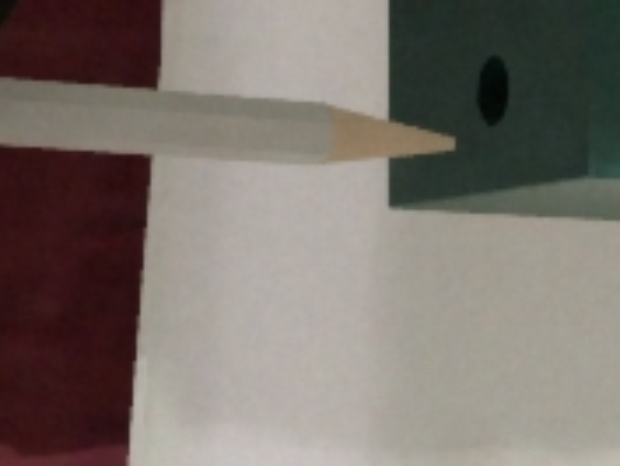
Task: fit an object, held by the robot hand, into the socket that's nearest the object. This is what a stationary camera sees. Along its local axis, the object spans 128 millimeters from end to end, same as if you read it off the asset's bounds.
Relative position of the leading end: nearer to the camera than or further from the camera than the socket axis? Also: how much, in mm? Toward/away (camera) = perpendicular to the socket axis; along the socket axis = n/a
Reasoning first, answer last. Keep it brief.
Leading end at (453, 144), socket at (493, 90)
Gap along the axis ≈ 2.5 mm
Pushed straight in, it lands at (476, 145)
Its miss has a component of 13.5 px further from the camera
Scale that way ≈ 4.49 px/mm
Offset = 13.5 / 4.49 = 3.0 mm
Final answer: Further, 3.0 mm
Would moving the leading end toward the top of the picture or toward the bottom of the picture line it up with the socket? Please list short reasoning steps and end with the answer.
Leading end at (453, 144), socket at (493, 90)
Gap along the axis ≈ 2.5 mm
Pushed straight in, it lands at (476, 145)
Its miss has a component of 55.9 px toward the bottom of the picture
Scale that way ≈ 10.22 px/mm
Offset = 55.9 / 10.22 = 5.5 mm
Final answer: Up
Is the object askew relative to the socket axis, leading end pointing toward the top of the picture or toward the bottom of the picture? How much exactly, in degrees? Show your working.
Leading end at (453, 144)
30 mm back along its center line: (164, 123)
If it were straight, that would be at (165, 125)
The difference has a component of 2.5 px toward the top of the picture
At about 10.67 px/mm, that's 2.5 / 10.67 = 0.2 mm
Its rear end leans asin(0.2 / 30) = 0° that way
Final answer: 0°
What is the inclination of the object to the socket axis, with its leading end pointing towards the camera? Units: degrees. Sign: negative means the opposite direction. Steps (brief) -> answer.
If it were straight, the object would be seen about 64° from end-on
It's seen about 65° from end-on
Its rear end leans 65 - 64 = 1° further from the camera, so its leading end points nearer to the camera
Final answer: +1
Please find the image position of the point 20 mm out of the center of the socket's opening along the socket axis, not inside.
(304, 77)
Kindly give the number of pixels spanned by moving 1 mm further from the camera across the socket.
4.5
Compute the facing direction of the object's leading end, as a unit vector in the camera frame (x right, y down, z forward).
[0.85, 0.00, 0.52]
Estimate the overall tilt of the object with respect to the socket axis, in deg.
1°
